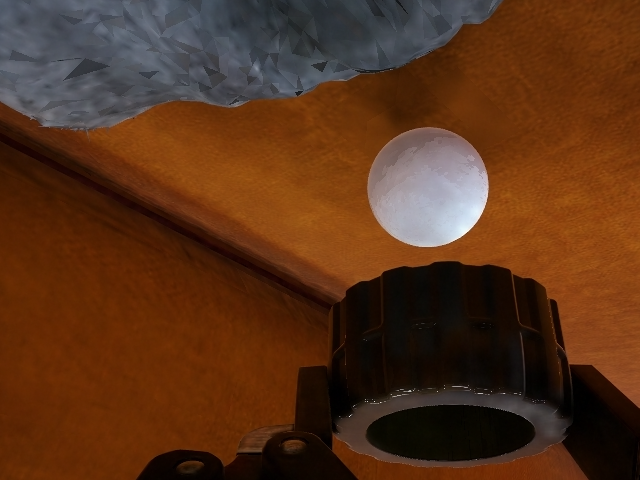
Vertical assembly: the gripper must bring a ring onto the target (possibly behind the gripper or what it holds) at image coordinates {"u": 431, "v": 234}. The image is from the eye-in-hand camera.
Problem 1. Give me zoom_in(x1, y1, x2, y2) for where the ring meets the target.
zoom_in(310, 120, 640, 450)
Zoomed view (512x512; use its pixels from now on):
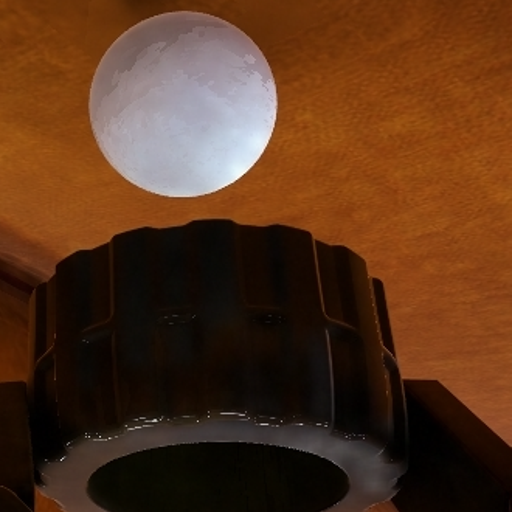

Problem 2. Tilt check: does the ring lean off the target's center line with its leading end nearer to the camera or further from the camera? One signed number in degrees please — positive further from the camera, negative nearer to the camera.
1

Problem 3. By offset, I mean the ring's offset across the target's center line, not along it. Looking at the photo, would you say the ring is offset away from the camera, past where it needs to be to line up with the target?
Yes
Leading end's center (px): (201, 312)
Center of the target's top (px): (187, 178)
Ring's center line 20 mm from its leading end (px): (209, 420)
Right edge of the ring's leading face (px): (384, 303)
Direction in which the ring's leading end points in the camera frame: [0.05, -0.81, 0.59]
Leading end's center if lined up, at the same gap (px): (198, 305)
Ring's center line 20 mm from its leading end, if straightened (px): (210, 420)
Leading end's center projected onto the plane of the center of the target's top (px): (190, 185)
